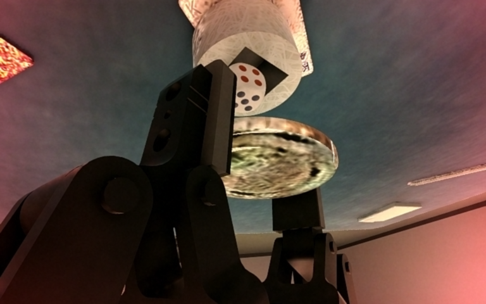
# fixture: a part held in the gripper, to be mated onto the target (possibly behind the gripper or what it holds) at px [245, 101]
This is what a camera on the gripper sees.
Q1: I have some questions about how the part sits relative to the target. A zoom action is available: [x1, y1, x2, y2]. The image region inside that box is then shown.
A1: [140, 20, 380, 260]
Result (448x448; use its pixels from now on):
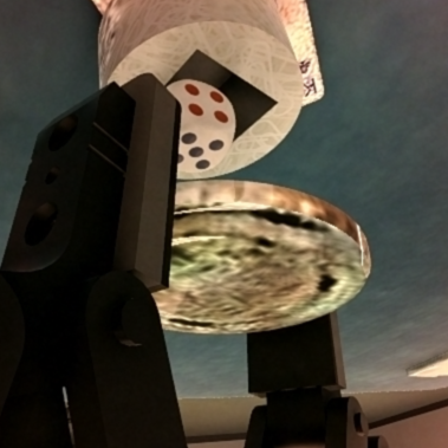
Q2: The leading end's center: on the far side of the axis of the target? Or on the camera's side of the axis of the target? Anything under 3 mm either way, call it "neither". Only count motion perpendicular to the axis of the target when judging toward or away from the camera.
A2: camera's side
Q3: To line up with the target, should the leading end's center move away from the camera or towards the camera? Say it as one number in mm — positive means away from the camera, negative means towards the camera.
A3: 4
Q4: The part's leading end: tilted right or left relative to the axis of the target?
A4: right
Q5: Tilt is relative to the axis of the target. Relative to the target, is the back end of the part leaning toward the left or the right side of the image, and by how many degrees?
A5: Toward the left side, 9 degrees
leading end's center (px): (216, 269)
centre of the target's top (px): (196, 151)
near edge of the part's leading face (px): (201, 180)
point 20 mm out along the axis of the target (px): (207, 216)
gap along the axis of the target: 36 mm
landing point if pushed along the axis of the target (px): (194, 141)
